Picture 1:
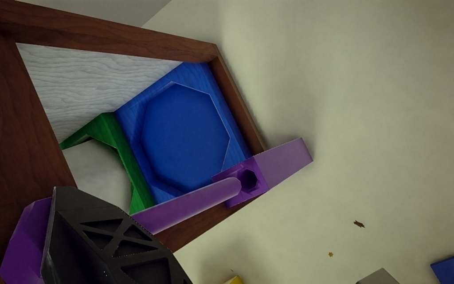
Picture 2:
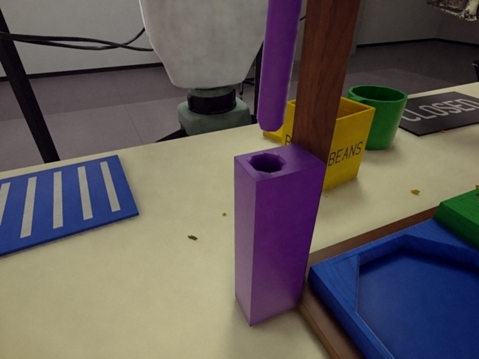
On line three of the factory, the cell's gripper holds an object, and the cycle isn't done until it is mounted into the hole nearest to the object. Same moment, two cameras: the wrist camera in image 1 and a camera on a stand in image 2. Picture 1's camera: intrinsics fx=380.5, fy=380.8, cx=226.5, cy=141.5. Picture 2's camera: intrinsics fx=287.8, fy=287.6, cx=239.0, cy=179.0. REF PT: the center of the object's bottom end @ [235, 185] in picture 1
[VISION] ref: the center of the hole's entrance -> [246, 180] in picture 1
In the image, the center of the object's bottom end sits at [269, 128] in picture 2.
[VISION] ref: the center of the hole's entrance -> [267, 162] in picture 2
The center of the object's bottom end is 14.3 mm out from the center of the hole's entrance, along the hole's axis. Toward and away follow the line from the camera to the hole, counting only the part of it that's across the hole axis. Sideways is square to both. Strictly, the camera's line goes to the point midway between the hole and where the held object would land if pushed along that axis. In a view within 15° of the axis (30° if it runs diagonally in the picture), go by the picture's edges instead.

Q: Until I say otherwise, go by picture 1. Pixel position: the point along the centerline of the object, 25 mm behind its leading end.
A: [209, 196]

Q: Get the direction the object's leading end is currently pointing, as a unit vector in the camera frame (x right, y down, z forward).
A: [0.50, -0.11, 0.86]

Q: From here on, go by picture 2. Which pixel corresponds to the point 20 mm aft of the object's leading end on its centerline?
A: [276, 69]

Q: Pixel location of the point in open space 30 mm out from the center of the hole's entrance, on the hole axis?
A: [273, 82]

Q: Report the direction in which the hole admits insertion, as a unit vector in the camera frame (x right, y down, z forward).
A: [0.00, 0.83, 0.56]

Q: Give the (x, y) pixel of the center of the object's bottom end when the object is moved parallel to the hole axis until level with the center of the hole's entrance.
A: [267, 163]

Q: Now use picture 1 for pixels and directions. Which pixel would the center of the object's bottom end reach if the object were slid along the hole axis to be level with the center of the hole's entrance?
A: [246, 179]

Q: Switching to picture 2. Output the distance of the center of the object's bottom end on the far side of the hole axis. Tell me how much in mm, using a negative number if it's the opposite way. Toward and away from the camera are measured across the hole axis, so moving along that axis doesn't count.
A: -0.5

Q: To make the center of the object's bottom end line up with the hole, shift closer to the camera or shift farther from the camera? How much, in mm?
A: 0.5 mm farther

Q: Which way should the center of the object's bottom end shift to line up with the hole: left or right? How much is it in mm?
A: 0.3 mm right

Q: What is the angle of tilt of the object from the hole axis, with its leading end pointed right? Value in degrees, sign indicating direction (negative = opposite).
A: -3

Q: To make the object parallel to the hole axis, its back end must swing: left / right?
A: Left
